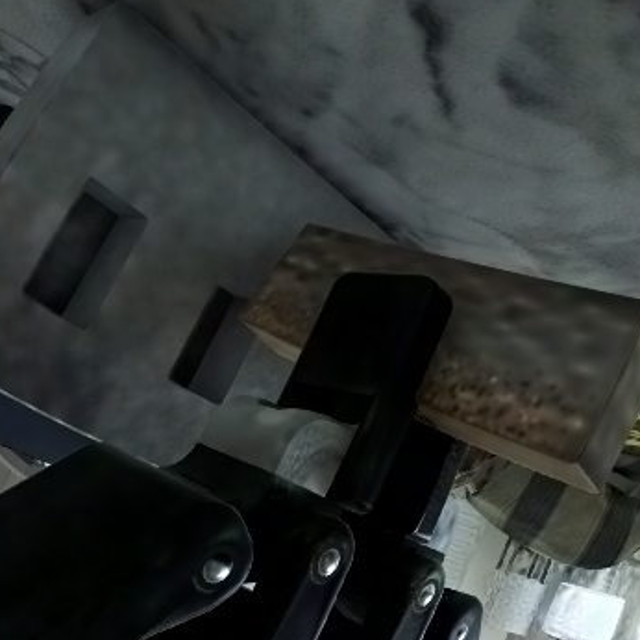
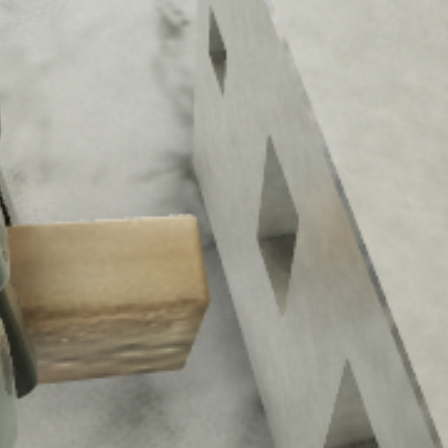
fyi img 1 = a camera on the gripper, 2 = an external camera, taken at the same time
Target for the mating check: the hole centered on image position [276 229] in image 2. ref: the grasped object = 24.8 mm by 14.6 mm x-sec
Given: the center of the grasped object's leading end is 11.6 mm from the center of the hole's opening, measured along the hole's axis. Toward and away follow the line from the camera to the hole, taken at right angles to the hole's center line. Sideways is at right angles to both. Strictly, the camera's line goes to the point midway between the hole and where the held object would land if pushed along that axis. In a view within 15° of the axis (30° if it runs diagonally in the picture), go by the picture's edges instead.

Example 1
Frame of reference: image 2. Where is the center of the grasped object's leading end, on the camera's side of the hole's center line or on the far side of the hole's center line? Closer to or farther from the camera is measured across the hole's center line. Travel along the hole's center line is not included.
Far side
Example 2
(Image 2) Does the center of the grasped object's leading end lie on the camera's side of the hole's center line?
No
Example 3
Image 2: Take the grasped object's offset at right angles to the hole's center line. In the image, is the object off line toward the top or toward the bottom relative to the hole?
Toward the bottom
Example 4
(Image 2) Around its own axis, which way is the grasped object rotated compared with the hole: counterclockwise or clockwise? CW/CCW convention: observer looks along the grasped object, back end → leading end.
Clockwise
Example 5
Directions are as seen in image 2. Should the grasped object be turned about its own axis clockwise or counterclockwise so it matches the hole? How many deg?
8° counterclockwise
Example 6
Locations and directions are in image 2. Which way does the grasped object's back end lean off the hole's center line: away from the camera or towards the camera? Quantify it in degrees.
4° towards
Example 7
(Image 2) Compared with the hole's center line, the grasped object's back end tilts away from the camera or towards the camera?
Towards
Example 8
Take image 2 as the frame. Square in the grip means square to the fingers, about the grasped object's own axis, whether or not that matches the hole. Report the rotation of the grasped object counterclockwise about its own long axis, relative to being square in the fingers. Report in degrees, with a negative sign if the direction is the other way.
-4
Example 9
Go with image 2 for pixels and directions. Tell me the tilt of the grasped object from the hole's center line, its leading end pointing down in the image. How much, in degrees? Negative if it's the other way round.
6
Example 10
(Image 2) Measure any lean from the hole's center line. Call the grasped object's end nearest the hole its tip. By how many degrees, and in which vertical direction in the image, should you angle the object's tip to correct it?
6° up
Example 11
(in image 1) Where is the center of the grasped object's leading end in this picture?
(291, 287)
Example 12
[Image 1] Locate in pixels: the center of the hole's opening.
(221, 340)
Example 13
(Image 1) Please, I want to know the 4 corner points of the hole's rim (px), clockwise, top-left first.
(223, 271), (272, 304), (220, 407), (166, 378)
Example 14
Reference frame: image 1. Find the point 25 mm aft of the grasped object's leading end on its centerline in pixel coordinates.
(376, 319)
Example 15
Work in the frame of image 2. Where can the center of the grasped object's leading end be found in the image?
(191, 294)
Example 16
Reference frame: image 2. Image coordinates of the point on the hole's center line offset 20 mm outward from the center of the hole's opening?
(135, 254)
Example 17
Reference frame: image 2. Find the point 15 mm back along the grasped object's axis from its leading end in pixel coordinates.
(89, 303)
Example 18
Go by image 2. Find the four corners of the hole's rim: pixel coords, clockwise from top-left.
(268, 130), (299, 218), (283, 322), (256, 238)
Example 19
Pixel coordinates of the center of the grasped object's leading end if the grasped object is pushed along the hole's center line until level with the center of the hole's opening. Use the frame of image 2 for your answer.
(265, 280)
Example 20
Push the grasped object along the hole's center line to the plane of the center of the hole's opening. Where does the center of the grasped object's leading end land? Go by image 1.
(258, 281)
